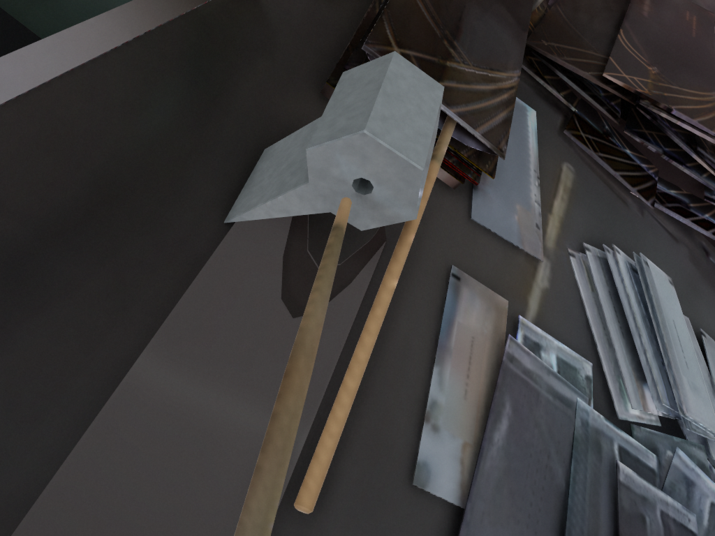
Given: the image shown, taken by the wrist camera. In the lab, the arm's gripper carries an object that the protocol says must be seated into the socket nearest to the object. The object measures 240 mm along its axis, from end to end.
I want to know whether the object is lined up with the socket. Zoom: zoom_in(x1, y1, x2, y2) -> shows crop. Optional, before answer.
zoom_in(280, 150, 420, 290)
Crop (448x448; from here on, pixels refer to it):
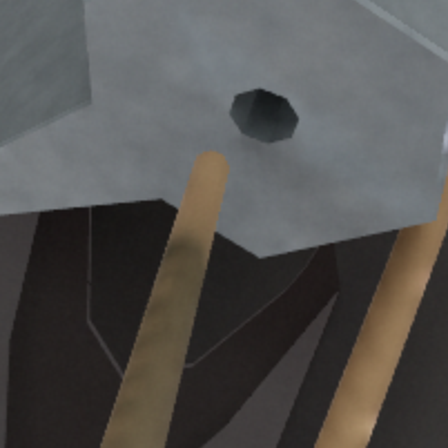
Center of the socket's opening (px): (263, 116)
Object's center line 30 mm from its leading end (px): (151, 380)
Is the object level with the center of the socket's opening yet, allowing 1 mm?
No
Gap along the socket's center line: 6.9 mm
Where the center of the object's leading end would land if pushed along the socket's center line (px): (232, 107)
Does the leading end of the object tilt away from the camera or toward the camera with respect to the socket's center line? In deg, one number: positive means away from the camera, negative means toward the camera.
13
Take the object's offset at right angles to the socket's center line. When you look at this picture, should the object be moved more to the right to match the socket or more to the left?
right
